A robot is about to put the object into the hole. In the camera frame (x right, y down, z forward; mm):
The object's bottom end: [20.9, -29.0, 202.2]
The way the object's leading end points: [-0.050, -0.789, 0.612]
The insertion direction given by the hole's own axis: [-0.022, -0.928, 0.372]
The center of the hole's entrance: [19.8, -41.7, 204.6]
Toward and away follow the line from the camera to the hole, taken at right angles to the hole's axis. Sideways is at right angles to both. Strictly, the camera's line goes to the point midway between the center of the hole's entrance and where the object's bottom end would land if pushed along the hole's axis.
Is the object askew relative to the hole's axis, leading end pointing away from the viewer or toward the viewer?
Away

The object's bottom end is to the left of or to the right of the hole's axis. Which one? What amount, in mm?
Right, 0.5 mm

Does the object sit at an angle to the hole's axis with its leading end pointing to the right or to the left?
Left

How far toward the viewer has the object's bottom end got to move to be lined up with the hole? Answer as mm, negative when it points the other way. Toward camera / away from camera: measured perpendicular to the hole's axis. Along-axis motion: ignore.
2.5
